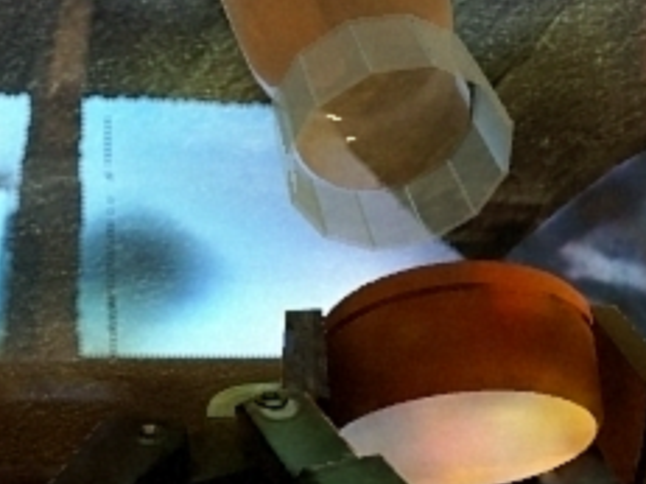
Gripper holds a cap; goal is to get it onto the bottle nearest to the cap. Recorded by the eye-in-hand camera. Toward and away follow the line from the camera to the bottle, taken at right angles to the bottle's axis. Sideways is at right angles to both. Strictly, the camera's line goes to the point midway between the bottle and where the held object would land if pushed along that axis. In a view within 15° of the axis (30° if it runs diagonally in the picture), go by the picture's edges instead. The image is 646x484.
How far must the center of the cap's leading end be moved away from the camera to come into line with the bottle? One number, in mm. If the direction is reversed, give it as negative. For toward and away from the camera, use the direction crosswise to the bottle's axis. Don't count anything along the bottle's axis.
-20
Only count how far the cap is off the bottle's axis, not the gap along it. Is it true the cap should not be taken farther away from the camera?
Yes
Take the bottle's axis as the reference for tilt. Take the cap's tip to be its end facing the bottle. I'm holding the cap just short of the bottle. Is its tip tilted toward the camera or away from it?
Toward the camera.
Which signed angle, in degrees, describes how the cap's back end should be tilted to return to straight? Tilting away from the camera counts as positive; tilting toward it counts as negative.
-8.4°
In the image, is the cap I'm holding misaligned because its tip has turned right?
Yes
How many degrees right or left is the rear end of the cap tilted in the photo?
13.2° left.
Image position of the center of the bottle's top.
(402, 162)
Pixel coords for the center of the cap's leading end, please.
(453, 334)
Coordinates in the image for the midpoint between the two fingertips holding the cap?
(448, 343)
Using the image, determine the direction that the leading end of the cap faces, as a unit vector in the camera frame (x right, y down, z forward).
[-0.01, -0.88, 0.47]
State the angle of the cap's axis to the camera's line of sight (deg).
60.8°
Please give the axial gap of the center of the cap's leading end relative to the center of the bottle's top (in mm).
30 mm
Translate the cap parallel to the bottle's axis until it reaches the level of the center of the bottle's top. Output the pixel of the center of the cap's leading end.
(414, 234)
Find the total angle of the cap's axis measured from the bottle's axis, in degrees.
15.6°
